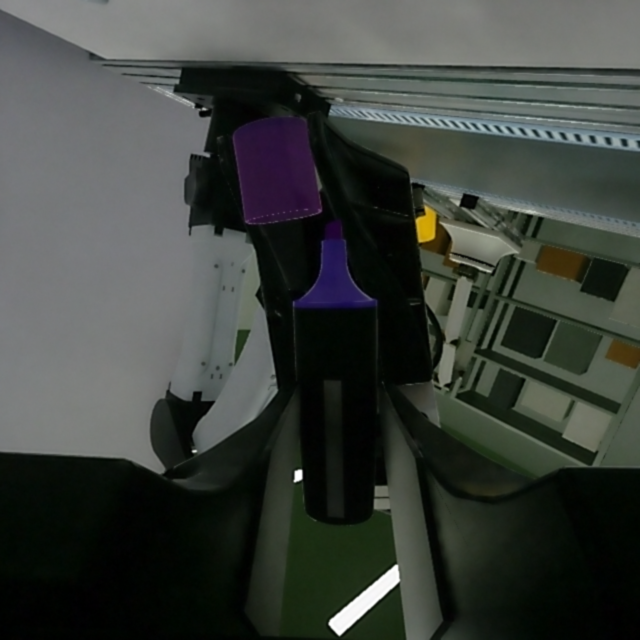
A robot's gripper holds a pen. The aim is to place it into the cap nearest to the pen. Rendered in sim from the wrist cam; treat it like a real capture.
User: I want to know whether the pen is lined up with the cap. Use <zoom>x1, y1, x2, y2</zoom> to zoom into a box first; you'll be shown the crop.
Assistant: <zoom>170, 90, 470, 390</zoom>
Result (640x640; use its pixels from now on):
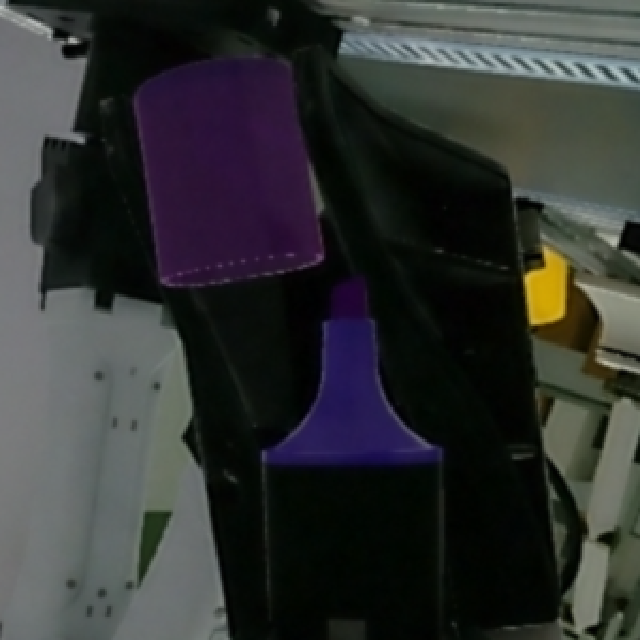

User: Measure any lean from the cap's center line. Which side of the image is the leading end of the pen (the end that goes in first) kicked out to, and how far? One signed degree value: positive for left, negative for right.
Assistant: -7°

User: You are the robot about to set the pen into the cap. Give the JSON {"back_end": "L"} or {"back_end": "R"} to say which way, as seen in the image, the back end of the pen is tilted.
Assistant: {"back_end": "L"}

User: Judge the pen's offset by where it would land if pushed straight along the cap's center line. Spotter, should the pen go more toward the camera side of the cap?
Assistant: No

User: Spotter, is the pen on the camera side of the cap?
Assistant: Yes

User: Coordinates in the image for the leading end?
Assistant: (349, 276)

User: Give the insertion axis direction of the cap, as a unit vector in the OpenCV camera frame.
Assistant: [-0.15, -0.99, -0.07]

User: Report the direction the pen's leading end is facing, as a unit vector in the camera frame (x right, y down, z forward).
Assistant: [-0.02, -0.99, -0.12]

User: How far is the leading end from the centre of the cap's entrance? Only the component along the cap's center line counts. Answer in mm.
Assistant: 5.2 mm

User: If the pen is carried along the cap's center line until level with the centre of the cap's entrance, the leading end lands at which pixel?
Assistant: (344, 241)
